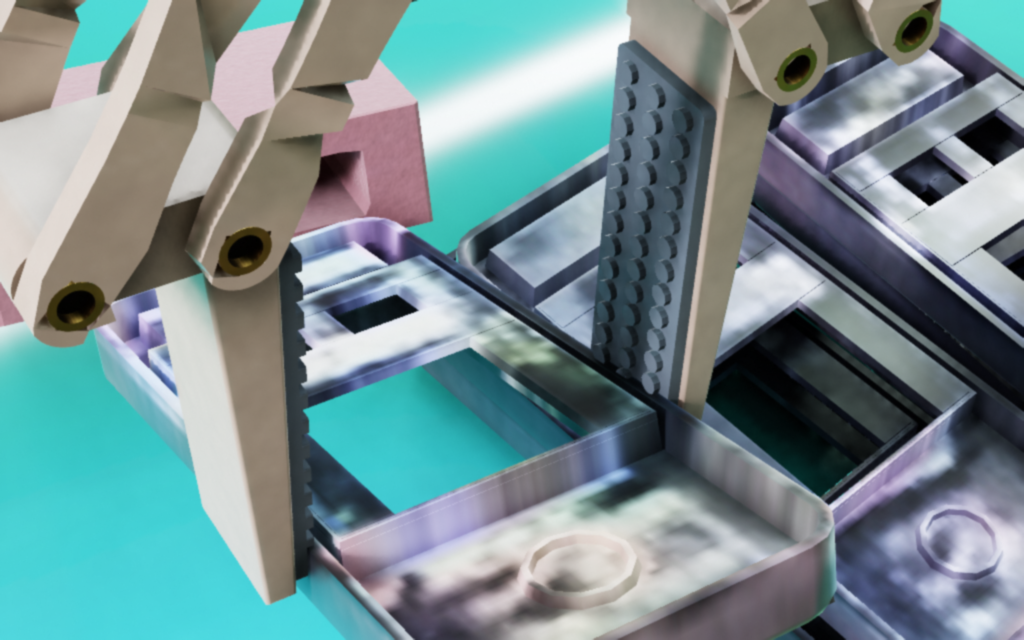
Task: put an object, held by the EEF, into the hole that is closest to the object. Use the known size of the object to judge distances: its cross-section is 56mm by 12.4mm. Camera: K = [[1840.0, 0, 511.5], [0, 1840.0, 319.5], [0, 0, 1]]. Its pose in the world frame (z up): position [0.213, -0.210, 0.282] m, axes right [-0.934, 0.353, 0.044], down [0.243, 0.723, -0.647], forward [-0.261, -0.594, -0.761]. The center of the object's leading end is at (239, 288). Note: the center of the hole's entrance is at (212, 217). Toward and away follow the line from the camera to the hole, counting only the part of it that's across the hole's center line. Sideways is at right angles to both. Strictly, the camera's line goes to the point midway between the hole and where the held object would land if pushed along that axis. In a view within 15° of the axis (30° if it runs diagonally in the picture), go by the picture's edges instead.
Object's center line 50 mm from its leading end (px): (369, 397)
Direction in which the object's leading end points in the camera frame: [-0.51, -0.34, 0.79]
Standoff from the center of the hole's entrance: 11.4 mm
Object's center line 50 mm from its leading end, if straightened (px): (312, 425)
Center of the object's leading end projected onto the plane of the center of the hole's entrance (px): (225, 262)
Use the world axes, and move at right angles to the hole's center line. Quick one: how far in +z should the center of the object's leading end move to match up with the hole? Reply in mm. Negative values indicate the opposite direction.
8.4
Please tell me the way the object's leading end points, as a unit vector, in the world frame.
[0.19, -0.90, -0.40]
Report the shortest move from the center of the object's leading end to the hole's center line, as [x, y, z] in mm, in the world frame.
[0.7, -3.4, 8.4]
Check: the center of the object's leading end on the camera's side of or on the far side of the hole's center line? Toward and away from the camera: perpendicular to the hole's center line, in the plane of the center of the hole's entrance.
Far side
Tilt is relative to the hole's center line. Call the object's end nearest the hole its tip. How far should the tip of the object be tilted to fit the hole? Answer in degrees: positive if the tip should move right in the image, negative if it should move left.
+11°
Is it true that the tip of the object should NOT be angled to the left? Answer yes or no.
yes
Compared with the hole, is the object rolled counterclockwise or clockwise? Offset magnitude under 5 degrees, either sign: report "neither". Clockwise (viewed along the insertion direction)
neither
